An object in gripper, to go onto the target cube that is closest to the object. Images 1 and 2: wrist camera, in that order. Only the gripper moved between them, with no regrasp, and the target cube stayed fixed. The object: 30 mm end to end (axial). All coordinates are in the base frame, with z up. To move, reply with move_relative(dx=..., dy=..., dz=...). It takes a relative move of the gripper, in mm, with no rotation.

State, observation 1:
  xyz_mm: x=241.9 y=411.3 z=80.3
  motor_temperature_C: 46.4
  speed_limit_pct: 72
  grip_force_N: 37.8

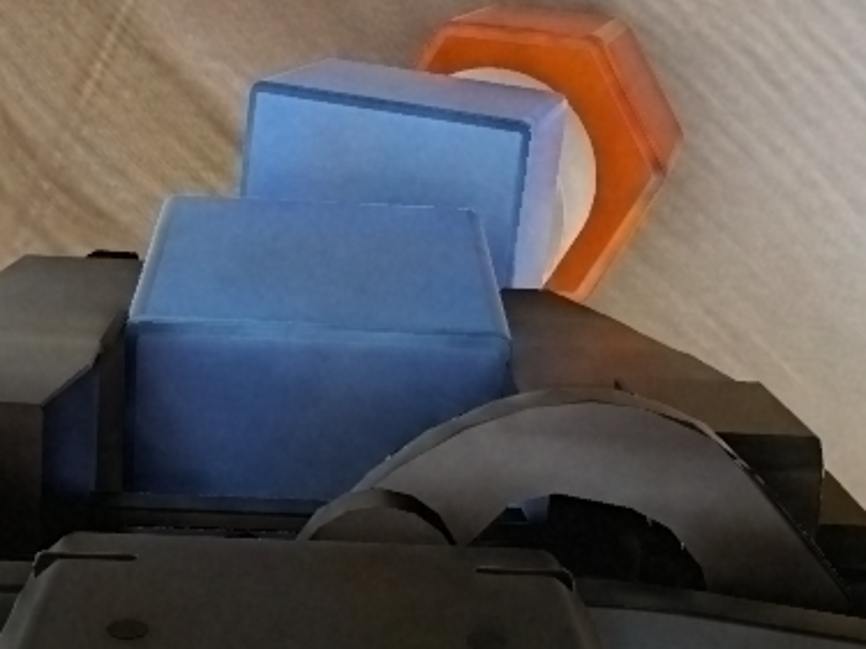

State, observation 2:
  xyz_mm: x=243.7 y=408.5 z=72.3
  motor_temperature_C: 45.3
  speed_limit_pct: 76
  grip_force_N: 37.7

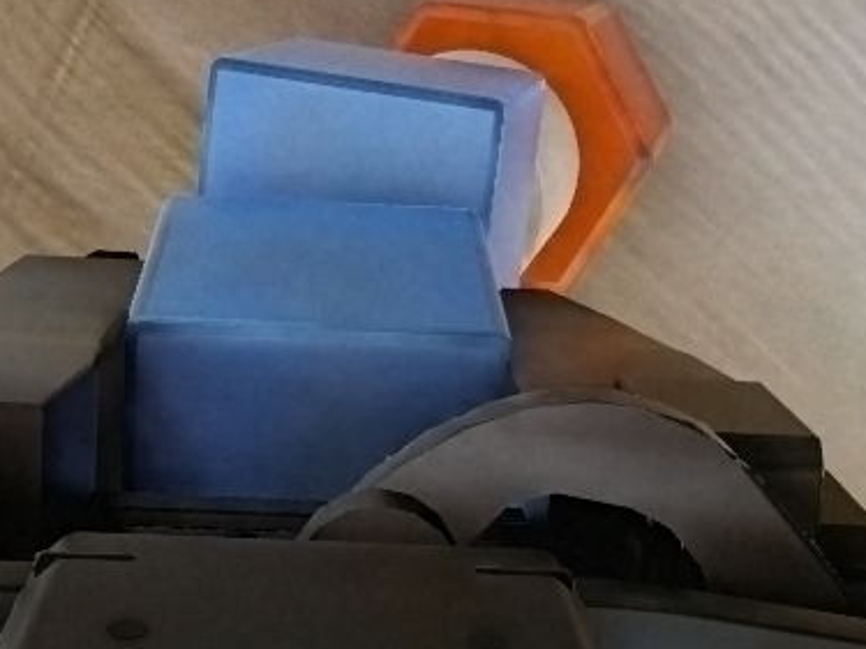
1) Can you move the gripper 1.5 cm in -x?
move_relative(dx=-15.0, dy=0.0, dz=0.0)
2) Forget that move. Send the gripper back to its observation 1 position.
move_relative(dx=-1.8, dy=2.8, dz=8.0)
